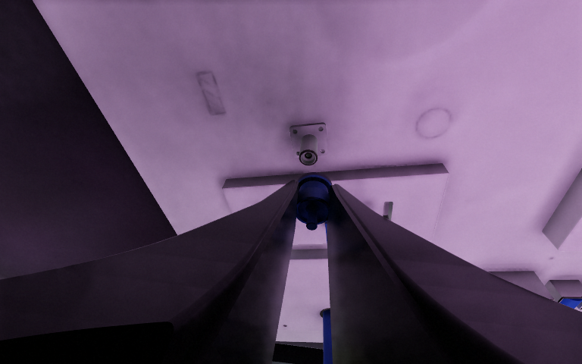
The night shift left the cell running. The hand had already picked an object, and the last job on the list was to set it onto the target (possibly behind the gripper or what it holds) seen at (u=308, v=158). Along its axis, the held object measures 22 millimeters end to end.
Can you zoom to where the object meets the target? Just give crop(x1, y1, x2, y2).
crop(260, 140, 370, 250)
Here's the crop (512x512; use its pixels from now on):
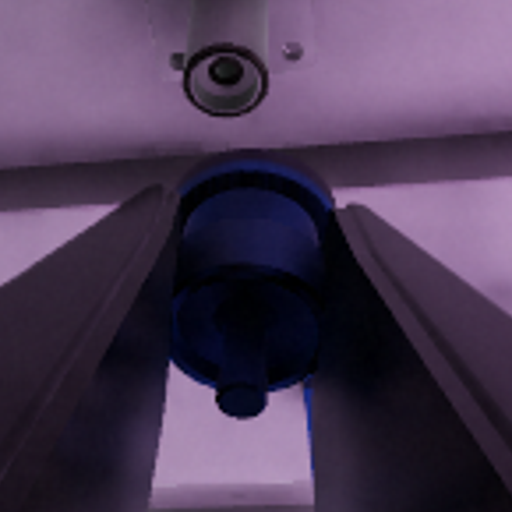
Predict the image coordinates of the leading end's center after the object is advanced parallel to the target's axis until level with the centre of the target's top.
(253,99)
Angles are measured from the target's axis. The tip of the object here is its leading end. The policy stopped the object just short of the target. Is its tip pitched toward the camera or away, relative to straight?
Its tip is pitched away from the camera.
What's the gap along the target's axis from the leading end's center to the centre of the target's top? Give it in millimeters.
18 mm
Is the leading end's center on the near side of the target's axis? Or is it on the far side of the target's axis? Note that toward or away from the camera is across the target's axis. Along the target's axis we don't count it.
Far side
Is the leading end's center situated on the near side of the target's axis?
No
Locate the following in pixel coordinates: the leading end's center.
(251,214)
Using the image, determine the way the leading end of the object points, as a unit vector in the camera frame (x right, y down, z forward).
[0.10, -0.59, 0.80]
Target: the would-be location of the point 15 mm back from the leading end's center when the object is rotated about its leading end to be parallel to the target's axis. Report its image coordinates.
(248,339)
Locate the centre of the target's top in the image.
(225,84)
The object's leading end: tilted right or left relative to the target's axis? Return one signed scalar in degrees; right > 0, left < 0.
1
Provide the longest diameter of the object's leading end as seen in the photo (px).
171
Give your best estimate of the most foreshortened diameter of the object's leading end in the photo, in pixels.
134
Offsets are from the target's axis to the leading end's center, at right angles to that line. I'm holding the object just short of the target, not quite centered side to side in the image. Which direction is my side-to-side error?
Rightward.
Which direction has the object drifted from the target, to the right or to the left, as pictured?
It has drifted to the right.
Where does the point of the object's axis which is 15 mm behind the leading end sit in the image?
(244,334)
